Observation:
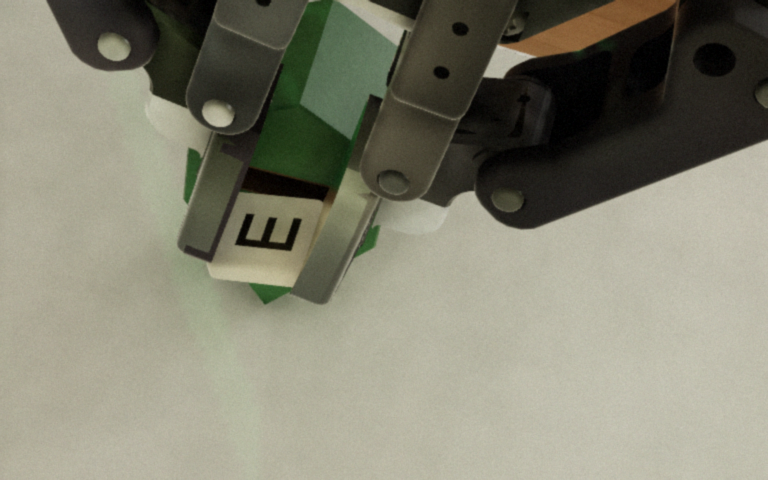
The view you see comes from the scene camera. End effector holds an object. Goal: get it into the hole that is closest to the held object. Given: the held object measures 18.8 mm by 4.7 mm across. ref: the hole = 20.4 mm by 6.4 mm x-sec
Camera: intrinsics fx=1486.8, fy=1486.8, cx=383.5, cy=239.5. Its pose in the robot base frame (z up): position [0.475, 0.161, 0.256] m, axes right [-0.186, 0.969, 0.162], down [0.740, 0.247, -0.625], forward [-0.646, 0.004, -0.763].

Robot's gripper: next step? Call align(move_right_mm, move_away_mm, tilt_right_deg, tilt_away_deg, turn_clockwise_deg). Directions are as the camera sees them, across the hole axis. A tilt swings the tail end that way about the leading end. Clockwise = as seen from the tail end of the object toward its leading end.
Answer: align(0.0, 0.1, 1, -1, 15)
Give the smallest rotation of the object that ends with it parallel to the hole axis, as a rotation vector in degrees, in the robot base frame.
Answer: [0, -1, 2]
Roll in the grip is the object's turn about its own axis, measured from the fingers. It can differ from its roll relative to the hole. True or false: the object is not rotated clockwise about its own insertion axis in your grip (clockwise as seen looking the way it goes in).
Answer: True
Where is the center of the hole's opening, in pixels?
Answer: (284, 187)
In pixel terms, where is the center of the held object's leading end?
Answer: (280, 201)
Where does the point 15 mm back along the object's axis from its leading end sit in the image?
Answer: (259, 261)
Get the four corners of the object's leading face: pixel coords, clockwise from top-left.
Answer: (231, 188), (325, 198), (328, 214), (236, 205)
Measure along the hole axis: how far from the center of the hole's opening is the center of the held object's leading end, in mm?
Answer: 3.9 mm
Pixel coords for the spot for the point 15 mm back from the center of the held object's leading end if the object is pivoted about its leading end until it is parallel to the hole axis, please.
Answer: (261, 260)
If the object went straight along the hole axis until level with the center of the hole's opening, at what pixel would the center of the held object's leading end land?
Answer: (285, 187)
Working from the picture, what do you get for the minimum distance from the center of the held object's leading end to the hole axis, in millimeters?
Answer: 0.1 mm
